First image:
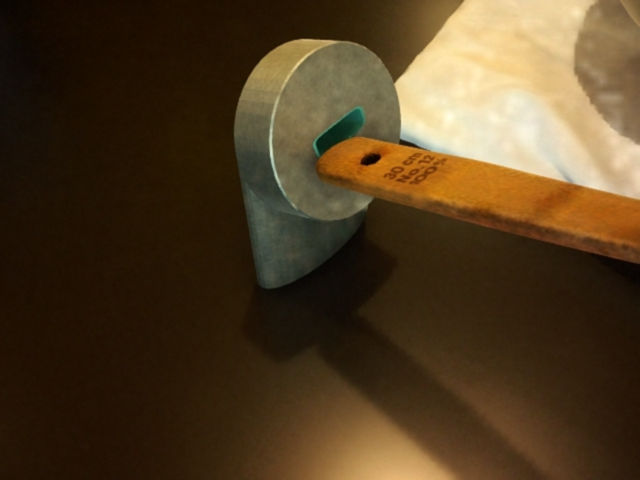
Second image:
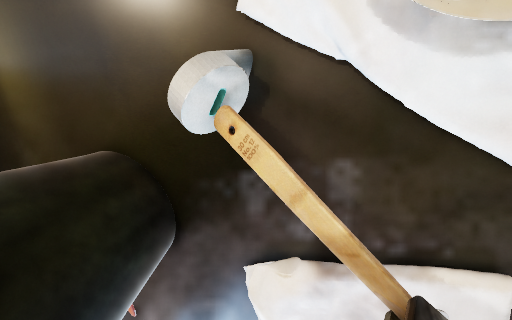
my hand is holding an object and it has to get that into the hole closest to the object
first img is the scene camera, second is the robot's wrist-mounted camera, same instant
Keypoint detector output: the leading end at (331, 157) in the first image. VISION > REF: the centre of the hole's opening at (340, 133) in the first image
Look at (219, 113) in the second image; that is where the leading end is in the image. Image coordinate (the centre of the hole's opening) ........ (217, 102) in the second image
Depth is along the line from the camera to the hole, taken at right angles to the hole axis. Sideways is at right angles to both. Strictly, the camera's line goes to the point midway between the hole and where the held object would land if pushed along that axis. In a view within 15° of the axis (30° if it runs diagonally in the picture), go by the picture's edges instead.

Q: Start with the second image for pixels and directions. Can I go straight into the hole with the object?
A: Not yet. Shift the object 5.3 mm right and 7.9 mm toward the camera. Then slide it straight in.
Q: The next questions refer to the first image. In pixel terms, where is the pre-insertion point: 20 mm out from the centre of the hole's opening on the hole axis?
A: (382, 139)
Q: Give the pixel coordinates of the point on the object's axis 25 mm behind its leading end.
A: (384, 169)
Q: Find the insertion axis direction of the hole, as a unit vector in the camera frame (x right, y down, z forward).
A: [-0.67, -0.19, 0.72]
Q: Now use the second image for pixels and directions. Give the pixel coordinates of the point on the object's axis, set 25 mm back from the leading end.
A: (238, 134)
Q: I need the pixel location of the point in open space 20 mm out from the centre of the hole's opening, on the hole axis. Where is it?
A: (233, 118)
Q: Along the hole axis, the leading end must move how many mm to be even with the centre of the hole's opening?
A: 2.1 mm
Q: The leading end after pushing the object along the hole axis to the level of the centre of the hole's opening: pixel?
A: (217, 111)
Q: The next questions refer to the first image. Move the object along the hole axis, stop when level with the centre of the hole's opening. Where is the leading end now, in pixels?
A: (327, 156)
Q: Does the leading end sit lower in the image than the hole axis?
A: Yes
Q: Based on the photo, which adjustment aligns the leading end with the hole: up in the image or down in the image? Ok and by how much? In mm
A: Up, 8.5 mm
